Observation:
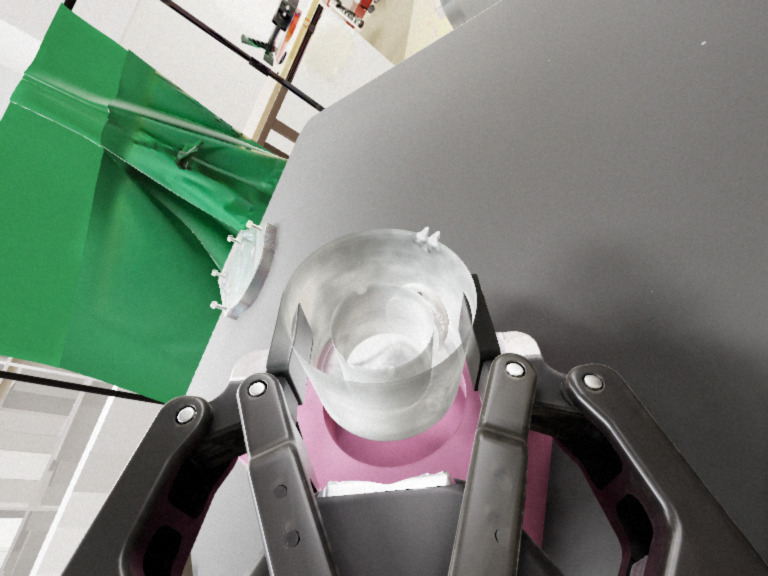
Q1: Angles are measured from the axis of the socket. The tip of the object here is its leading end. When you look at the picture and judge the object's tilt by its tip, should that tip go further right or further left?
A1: The tip should go further right.
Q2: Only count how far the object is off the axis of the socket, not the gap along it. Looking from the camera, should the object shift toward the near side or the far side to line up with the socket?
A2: Near side
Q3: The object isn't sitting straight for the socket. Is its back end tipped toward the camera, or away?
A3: Toward
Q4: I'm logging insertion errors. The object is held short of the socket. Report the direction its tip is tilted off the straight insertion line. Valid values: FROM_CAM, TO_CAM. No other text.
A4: FROM_CAM
